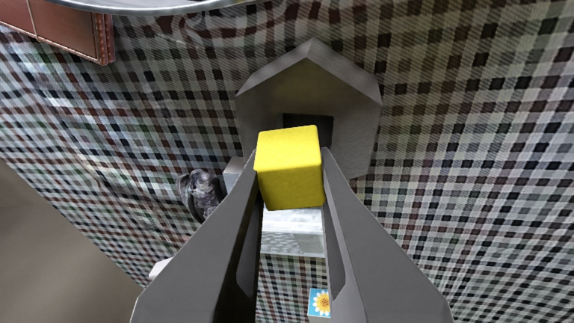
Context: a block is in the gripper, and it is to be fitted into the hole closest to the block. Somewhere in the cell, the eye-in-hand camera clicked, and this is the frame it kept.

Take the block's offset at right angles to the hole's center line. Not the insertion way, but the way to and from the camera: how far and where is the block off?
4 mm too close to the camera
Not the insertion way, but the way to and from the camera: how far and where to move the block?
4 mm farther from the camera
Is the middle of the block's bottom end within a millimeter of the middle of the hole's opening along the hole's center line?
no
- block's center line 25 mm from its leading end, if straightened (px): (281, 183)
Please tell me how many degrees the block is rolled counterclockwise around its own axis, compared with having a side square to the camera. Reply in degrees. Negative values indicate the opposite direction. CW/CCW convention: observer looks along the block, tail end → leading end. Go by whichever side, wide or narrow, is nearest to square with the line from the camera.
9
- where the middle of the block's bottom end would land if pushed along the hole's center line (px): (296, 130)
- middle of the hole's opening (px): (304, 138)
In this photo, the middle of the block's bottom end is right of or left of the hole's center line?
left
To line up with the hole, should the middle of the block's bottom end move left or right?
right
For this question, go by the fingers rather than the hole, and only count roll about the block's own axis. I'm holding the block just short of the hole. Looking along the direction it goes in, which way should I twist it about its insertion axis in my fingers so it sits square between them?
Clockwise
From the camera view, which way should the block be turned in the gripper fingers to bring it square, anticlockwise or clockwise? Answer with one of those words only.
clockwise
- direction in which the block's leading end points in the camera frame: [0.02, -0.66, 0.75]
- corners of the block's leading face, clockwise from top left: (258, 130), (316, 123), (321, 166), (270, 172)
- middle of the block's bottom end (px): (291, 149)
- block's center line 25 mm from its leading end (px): (291, 186)
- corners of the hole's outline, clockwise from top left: (276, 112), (334, 115), (329, 162), (278, 157)
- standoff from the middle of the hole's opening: 18 mm
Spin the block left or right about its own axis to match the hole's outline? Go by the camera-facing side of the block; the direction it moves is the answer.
right
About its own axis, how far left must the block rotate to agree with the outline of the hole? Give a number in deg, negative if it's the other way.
-8
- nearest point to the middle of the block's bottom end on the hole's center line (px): (299, 158)
